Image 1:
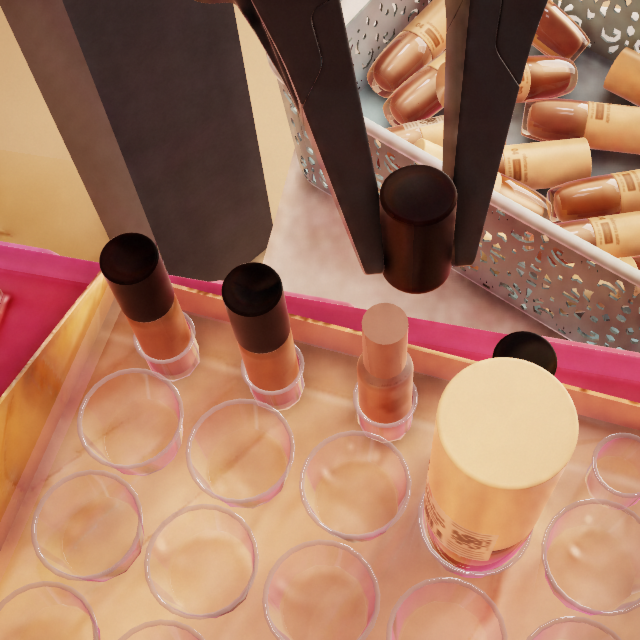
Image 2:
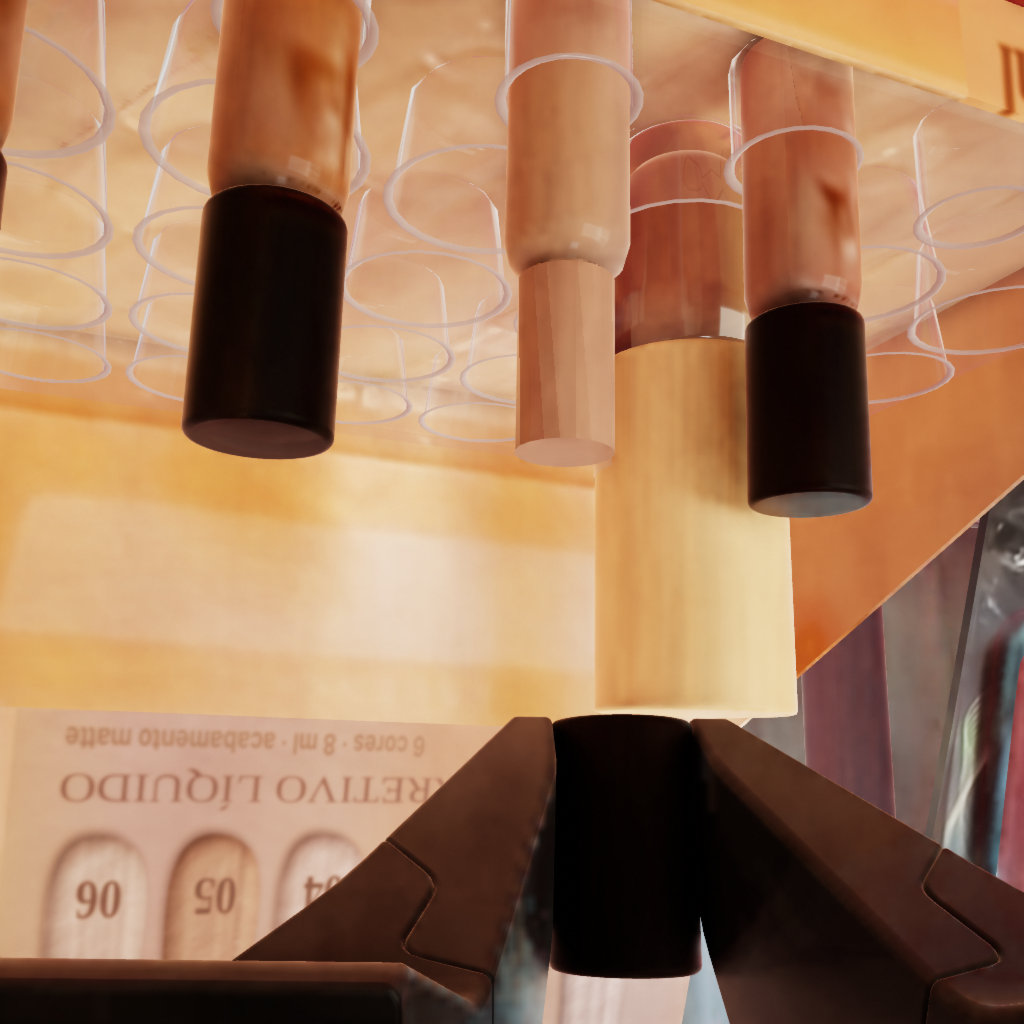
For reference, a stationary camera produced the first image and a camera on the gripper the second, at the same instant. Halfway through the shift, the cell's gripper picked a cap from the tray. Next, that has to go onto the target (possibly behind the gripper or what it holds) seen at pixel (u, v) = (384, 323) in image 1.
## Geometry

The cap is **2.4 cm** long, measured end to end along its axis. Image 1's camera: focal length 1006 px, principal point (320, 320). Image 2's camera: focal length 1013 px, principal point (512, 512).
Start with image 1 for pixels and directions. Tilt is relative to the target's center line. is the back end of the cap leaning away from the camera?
yes
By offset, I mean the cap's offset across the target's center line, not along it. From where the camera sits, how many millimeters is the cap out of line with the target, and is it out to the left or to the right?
6.3 mm, to the right
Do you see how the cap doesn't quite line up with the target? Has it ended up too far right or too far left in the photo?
It's ended up too far right.
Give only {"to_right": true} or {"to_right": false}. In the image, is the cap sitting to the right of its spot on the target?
{"to_right": true}
